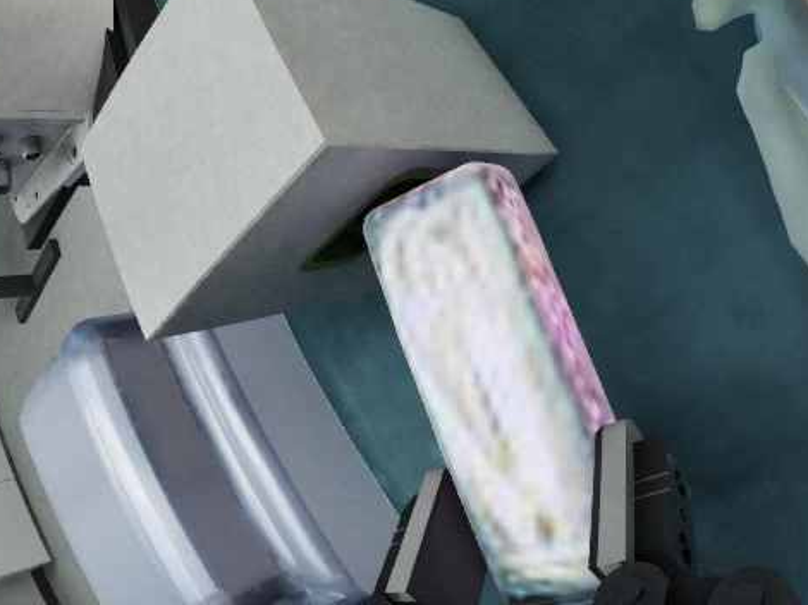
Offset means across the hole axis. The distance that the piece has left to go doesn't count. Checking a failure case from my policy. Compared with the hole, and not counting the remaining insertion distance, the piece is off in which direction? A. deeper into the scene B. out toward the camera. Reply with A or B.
B

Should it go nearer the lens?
No

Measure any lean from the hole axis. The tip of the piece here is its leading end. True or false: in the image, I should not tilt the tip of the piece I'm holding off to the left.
False

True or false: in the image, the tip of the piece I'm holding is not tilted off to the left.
True

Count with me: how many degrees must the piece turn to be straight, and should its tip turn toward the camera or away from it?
6 degrees, away from the camera.

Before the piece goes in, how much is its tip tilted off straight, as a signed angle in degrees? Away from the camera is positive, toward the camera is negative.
-6°

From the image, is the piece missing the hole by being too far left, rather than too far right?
No

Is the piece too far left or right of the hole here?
right

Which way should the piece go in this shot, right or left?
It should go left.
